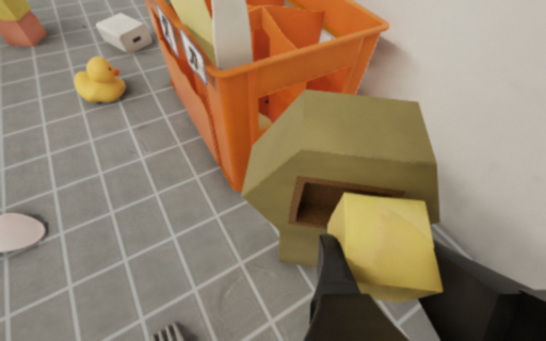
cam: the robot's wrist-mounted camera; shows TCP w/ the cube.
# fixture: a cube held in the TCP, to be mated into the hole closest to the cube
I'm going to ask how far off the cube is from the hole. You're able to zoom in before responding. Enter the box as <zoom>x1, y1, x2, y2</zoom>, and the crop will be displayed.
<zoom>226, 21, 546, 341</zoom>
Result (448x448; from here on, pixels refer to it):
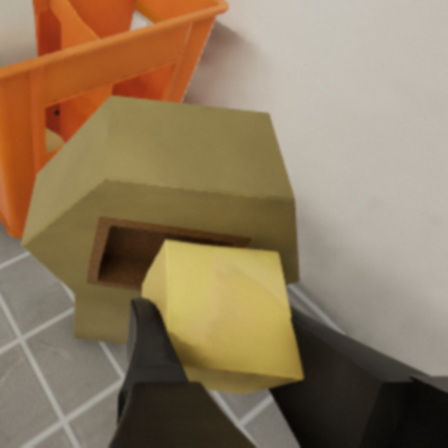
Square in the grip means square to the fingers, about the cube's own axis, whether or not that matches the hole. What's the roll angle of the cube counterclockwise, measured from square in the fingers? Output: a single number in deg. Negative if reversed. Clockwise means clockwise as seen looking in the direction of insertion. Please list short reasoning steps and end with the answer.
Across its leading end, its midline runs from [151, 262] to [254, 273]
Square in the fingers, that would run from [151, 262] to [254, 273]
So it's rolled about 0°
Answer: 0
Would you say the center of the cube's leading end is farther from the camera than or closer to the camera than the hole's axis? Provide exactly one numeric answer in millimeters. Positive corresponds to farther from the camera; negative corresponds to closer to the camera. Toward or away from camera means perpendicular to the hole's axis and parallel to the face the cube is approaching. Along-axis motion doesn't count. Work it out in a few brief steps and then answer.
Leading end at [202, 268], hole at [158, 264]
Gap along the axis ≈ 2.4 mm
Pushed straight in, it lands at [201, 261]
Its miss has a component of 1.5 px closer to the camera
Scale that way ≈ 1.38 px/mm
Offset = 1.5 / 1.38 = 1.1 mm
Answer: -1.1
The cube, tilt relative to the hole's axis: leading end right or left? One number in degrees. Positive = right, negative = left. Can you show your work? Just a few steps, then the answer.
Leading end at [202, 268]
30 mm back along its center line: [212, 363]
If it were straight, that would be at [212, 361]
The difference has a component of 1.0 px right
At about 3.7 px/mm, that's 1.0 / 3.7 = 0.3 mm
Its tail end leans asin(0.3 / 30) = 1° that way, so its leading end points left
Answer: -1
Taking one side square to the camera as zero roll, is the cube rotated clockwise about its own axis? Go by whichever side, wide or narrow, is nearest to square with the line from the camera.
yes
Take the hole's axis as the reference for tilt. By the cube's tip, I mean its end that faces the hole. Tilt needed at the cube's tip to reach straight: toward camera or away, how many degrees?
Away, 4°
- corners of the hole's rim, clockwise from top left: [110, 225], [239, 241], [195, 294], [95, 281]
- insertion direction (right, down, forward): [0.12, -0.81, 0.58]
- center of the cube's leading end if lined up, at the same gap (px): [158, 270]
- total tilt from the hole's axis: 4 degrees
